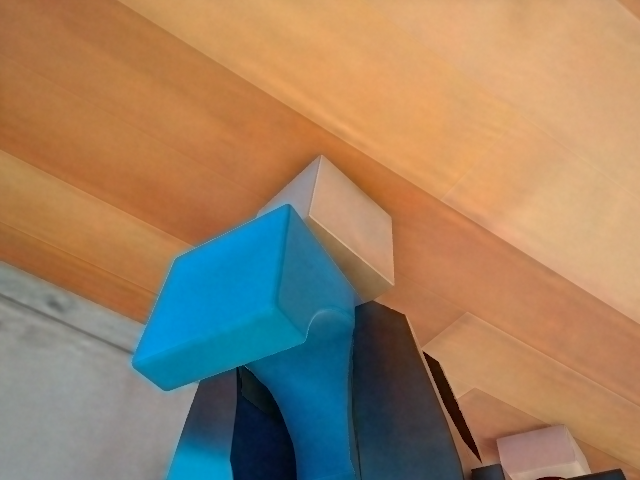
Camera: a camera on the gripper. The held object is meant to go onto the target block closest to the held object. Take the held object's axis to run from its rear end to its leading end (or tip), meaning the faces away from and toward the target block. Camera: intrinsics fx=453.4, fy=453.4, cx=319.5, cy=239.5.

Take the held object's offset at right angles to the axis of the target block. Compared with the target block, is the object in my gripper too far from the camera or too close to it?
It's too far from the camera.
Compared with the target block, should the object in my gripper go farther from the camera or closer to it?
It should go closer to the camera.
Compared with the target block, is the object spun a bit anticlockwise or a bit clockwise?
clockwise
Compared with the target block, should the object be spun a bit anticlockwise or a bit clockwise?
anticlockwise
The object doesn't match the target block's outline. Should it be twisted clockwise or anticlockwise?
anticlockwise
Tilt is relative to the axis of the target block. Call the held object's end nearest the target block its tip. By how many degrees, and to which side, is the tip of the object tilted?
3° to the left
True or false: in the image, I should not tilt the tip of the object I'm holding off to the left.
True
